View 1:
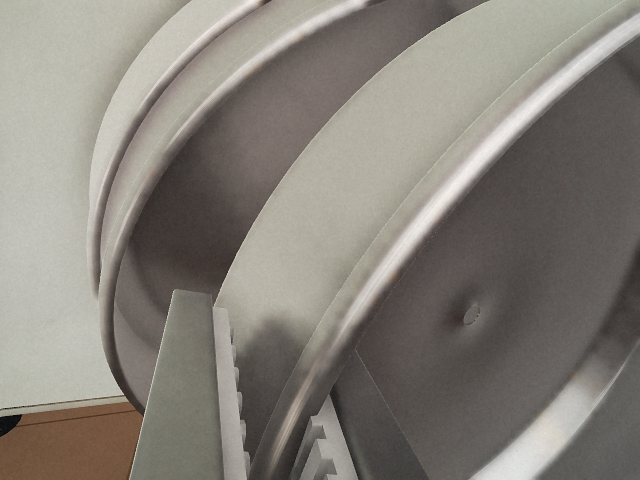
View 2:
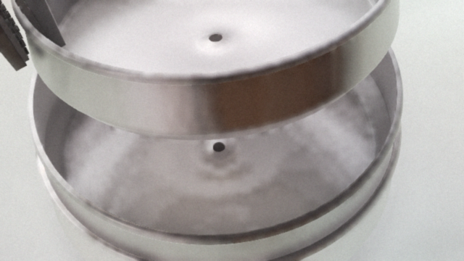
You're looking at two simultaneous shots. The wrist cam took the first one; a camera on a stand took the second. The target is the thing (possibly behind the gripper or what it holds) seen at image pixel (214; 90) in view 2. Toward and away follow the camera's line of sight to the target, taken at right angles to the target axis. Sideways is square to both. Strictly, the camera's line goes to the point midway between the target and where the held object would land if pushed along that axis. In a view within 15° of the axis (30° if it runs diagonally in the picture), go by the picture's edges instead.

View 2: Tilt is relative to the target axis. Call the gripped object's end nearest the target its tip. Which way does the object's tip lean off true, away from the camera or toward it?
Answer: Toward

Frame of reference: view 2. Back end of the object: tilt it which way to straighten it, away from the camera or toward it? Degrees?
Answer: Toward the camera, 11°

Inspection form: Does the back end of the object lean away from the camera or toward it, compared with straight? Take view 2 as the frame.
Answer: The back end leans 11° away from the camera.

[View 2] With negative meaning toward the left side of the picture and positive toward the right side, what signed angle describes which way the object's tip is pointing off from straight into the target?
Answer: +2°

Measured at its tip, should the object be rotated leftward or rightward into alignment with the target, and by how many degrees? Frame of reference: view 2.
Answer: Leftward, 2°

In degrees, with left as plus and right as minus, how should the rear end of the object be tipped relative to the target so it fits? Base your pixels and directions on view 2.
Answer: -2°

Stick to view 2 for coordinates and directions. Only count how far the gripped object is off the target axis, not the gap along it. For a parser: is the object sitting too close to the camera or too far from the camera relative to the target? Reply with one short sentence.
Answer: It is too far from the camera.

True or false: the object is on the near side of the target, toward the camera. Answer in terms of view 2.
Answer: False

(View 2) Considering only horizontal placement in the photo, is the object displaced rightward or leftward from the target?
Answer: It's displaced rightward.
